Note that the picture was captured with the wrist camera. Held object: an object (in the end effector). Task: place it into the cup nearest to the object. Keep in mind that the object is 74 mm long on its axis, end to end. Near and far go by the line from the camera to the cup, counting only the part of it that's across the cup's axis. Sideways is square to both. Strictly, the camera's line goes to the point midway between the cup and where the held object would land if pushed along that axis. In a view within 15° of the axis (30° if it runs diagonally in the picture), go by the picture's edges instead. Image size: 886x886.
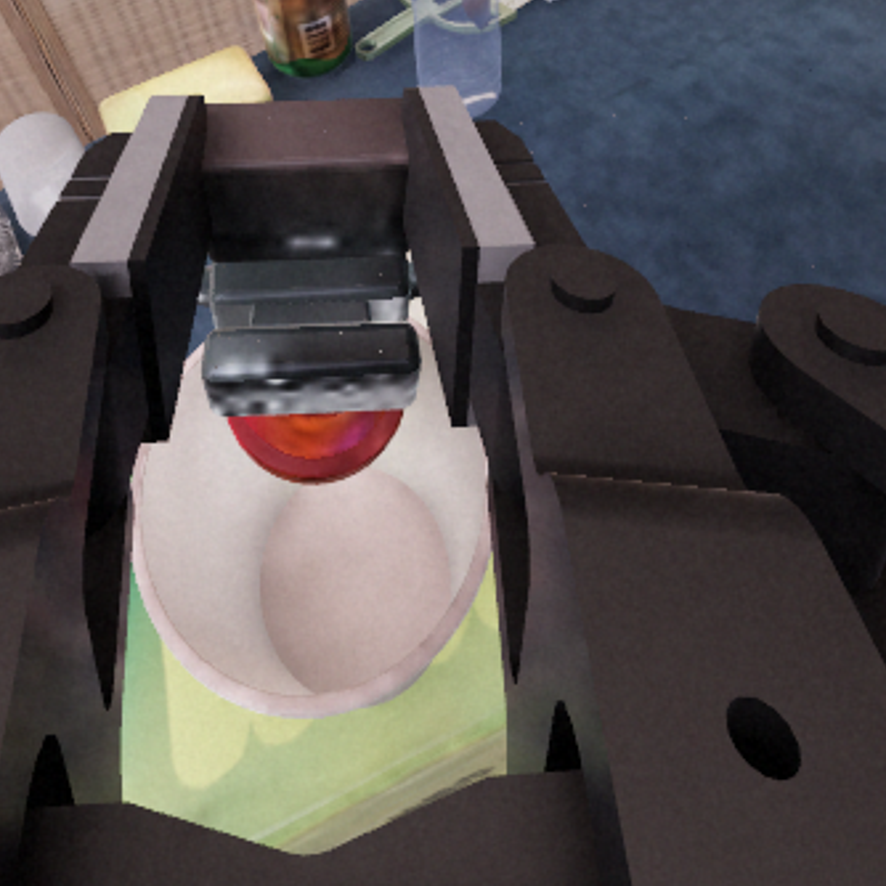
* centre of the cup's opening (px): (310, 461)
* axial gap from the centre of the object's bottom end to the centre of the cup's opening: 0.0094 m
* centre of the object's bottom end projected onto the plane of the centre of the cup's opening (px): (322, 404)
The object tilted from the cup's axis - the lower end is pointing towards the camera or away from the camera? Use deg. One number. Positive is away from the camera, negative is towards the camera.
+4
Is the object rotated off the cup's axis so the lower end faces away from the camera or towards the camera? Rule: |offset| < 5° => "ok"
ok
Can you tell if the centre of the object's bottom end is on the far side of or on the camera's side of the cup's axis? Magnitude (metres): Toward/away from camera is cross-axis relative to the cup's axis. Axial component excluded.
0.0089 m to the far side
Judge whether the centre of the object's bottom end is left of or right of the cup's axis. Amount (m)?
0.0065 m right
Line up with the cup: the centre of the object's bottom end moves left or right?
left
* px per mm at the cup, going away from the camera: 5.3
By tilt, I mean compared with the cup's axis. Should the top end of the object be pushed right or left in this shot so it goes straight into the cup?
Left.
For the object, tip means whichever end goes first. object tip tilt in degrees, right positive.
-7
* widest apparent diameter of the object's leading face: 187 px
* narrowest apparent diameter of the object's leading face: 179 px
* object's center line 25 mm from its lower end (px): (313, 325)
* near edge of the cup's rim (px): (390, 668)
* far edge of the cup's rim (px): (255, 318)
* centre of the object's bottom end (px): (315, 385)
